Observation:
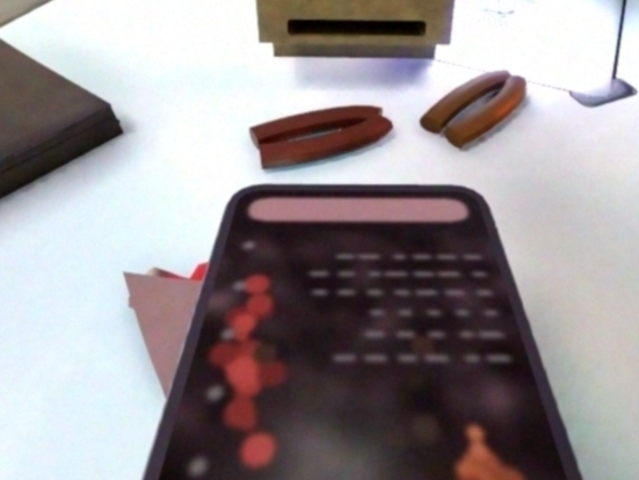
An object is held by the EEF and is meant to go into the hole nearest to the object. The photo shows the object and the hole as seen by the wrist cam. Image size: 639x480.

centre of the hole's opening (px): (356, 28)
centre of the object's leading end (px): (357, 192)
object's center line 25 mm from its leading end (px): (358, 248)
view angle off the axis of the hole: 17°
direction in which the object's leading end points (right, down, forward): [0.00, -0.53, 0.85]
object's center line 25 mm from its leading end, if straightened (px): (358, 245)
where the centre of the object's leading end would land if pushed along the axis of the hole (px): (356, 28)
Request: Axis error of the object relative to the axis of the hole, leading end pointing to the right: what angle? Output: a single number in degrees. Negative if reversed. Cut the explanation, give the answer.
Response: 0
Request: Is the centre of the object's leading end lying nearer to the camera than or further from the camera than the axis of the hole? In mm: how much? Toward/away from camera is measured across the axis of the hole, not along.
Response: 0.4 mm nearer
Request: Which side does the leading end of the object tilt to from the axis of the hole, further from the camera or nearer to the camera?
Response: nearer
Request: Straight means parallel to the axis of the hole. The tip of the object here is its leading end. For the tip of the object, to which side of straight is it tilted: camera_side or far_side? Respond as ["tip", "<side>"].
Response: ["tip", "camera_side"]
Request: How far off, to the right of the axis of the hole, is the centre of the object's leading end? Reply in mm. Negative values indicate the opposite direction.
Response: -0.1
